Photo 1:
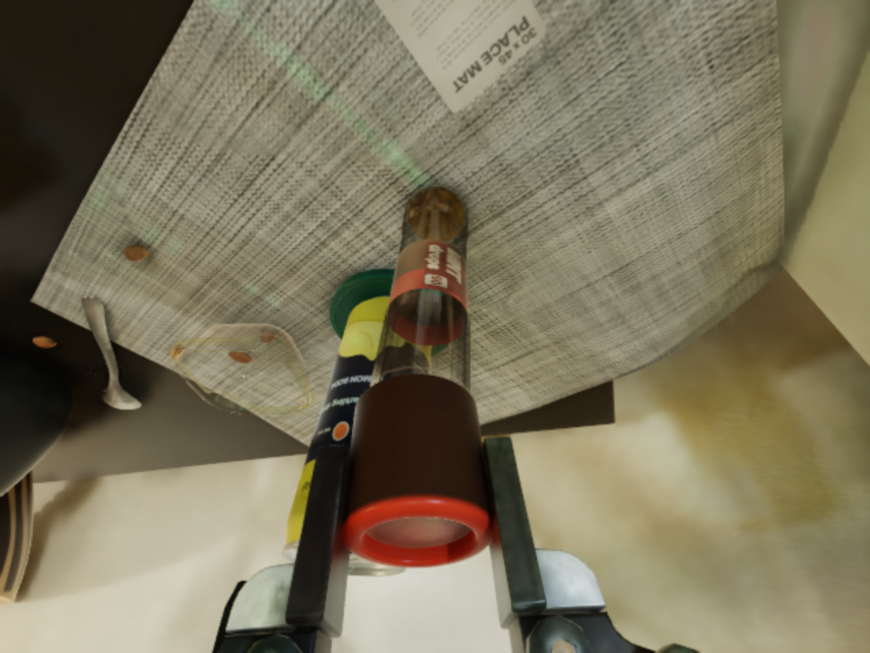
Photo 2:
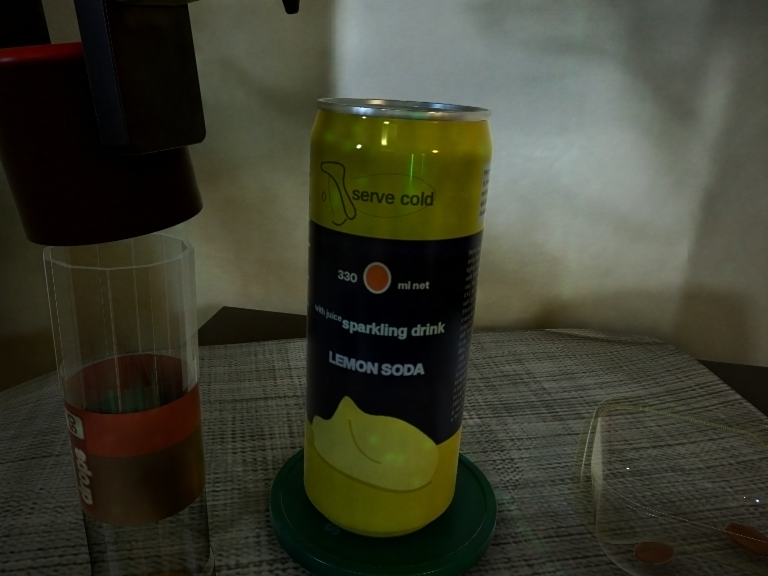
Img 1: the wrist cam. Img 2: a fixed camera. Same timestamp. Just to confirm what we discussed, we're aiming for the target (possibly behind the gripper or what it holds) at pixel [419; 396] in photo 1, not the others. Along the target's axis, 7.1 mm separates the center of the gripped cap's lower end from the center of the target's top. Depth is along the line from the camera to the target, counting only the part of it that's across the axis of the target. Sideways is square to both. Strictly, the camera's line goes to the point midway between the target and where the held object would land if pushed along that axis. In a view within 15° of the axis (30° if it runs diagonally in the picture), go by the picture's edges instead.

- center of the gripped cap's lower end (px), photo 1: (416, 414)
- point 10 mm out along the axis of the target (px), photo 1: (416, 423)
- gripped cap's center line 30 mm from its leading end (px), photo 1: (416, 511)
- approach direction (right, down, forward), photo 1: [0.06, -0.73, 0.68]
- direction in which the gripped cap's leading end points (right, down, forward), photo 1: [-0.03, -0.65, 0.76]
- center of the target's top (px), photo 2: (121, 248)
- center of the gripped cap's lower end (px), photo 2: (118, 219)
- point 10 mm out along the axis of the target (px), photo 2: (117, 206)
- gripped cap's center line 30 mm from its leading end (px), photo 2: (84, 84)
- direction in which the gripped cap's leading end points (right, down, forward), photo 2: [0.08, 0.92, 0.38]
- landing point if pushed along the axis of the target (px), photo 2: (121, 248)
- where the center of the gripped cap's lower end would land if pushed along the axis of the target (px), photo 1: (418, 395)
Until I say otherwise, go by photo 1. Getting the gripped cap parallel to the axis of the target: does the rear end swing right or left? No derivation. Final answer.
left
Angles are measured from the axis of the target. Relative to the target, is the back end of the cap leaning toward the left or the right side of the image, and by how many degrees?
Toward the right side, 5 degrees
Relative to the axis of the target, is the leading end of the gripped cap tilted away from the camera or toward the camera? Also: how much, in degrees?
away, 7 degrees
